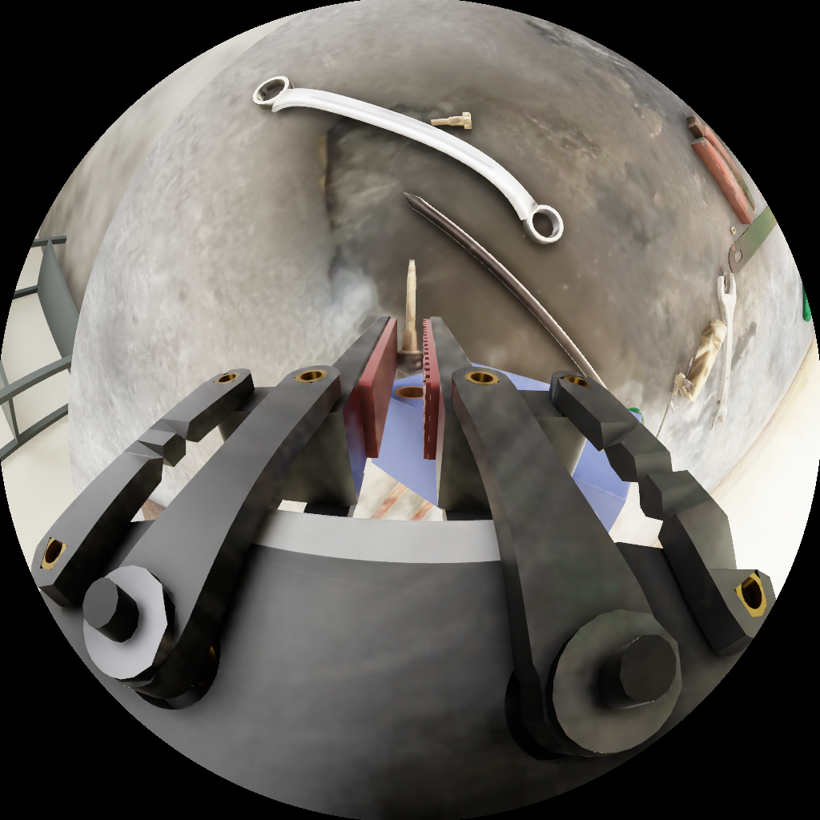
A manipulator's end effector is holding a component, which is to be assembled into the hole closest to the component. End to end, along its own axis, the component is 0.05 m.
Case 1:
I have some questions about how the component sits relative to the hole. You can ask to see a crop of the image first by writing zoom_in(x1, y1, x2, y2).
zoom_in(340, 260, 500, 420)
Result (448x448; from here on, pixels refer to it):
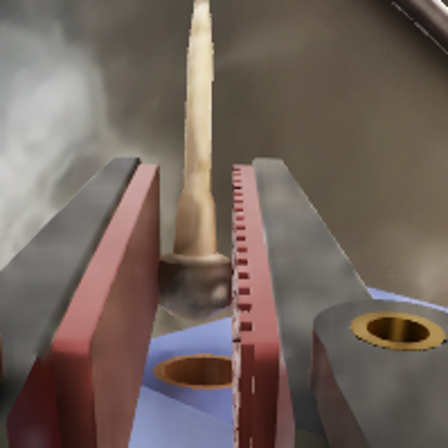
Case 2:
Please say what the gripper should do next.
Shift the component 2.0 mm right and 2.8 mm toward the camera. Then guide it straight in.
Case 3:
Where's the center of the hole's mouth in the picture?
(205,371)
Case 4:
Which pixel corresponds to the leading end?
(193,314)
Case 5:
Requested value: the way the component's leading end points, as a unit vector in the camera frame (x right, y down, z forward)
[-0.03, 0.92, 0.40]
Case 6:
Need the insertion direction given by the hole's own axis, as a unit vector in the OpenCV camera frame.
[-0.02, 0.91, 0.41]
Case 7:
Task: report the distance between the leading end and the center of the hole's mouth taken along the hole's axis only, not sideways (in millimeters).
8.6 mm
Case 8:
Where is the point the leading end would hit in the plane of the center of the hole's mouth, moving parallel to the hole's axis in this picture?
(193,364)
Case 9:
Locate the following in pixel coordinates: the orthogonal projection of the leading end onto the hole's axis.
(206,319)
